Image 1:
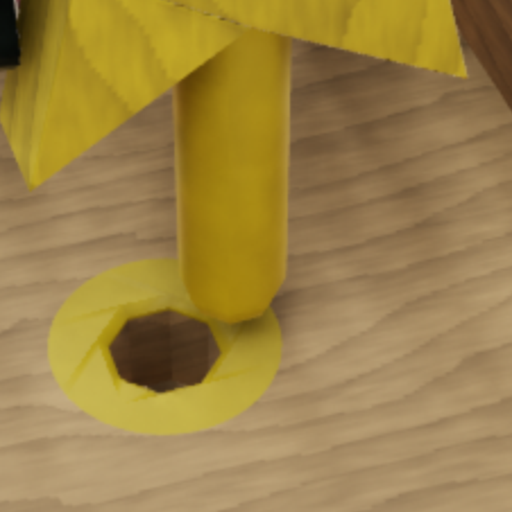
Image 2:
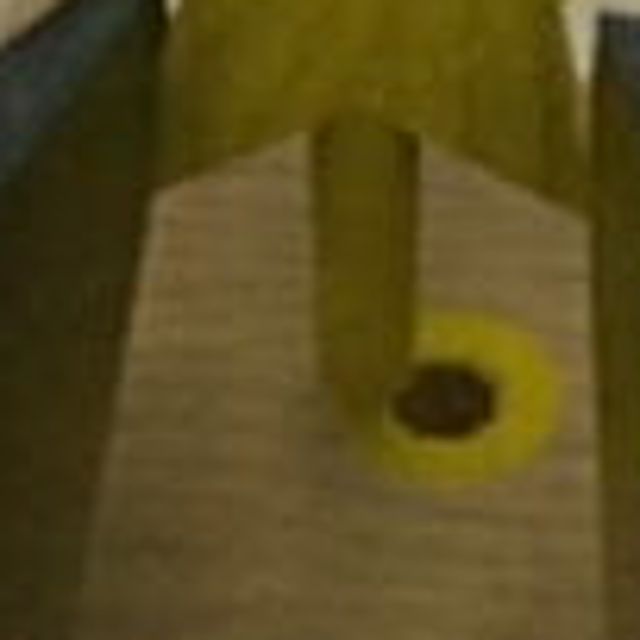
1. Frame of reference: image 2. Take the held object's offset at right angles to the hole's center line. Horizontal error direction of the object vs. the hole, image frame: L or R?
L

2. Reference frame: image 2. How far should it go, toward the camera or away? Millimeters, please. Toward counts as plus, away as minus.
-1 mm

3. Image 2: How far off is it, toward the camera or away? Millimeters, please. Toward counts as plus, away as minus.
+1 mm
